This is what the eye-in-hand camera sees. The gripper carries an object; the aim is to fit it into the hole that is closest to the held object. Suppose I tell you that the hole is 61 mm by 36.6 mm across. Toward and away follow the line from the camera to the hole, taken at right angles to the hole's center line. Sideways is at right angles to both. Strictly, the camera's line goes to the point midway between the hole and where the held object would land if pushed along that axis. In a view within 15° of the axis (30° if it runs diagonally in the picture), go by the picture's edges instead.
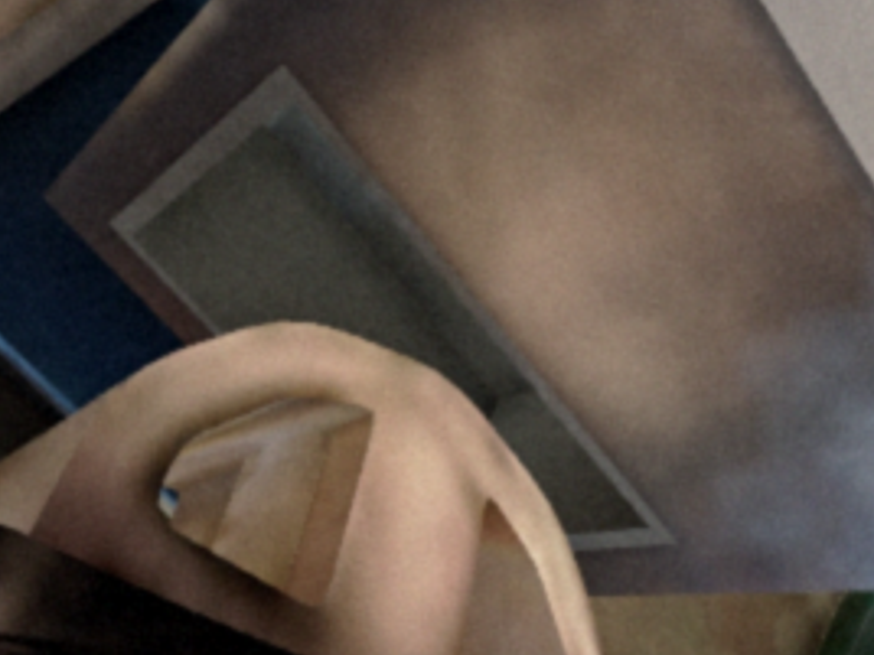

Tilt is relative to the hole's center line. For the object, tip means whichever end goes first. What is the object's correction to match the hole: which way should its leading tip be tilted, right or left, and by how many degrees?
Right, 14 degrees

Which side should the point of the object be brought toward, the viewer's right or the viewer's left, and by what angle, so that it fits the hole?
The viewer's right, 14°

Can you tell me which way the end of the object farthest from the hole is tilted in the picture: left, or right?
Right
